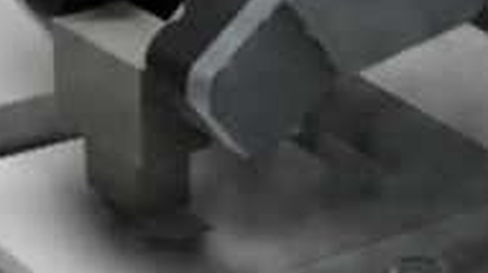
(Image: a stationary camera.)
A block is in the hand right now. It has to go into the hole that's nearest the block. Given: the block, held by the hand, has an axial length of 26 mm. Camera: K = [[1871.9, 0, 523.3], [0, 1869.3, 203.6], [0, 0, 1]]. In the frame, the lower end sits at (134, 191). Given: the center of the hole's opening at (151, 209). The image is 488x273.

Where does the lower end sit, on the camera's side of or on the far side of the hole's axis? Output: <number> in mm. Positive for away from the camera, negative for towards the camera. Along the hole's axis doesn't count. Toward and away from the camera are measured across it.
0.6
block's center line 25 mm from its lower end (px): (131, 38)
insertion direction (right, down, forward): [-0.16, 0.88, 0.45]
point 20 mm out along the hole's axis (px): (160, 88)
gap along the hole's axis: 2.5 mm

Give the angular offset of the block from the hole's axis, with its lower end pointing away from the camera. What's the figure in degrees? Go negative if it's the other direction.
1.2
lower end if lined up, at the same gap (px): (152, 194)
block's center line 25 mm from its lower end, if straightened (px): (145, 37)
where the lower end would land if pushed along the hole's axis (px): (132, 206)
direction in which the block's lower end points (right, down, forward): [-0.09, 0.87, 0.49]
